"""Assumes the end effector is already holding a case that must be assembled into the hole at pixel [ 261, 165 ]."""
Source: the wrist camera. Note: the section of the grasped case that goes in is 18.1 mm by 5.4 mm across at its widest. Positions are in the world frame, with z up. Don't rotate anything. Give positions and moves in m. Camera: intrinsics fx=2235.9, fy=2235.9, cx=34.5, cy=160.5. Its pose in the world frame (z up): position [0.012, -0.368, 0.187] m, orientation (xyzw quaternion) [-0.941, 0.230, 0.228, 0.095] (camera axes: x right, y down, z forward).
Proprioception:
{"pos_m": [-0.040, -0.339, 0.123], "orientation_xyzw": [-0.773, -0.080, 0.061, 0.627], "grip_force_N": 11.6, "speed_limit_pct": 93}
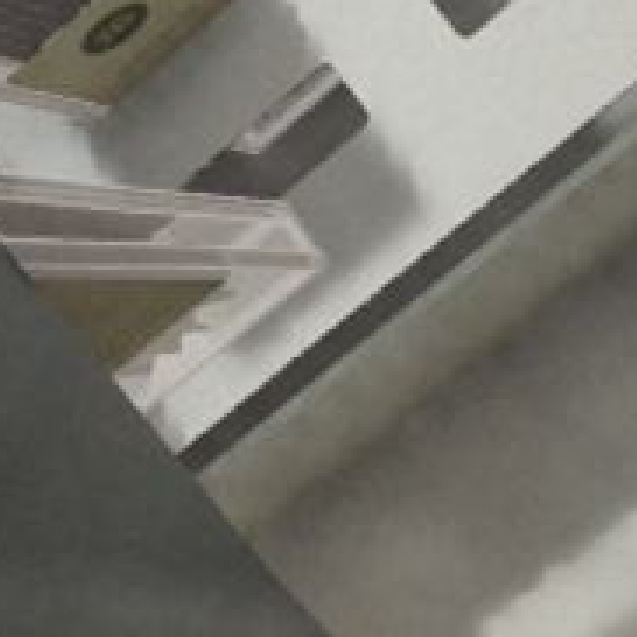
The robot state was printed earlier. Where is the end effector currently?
[-0.040, -0.339, 0.123]
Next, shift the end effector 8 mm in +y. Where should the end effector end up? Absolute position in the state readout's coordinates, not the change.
[-0.040, -0.331, 0.123]
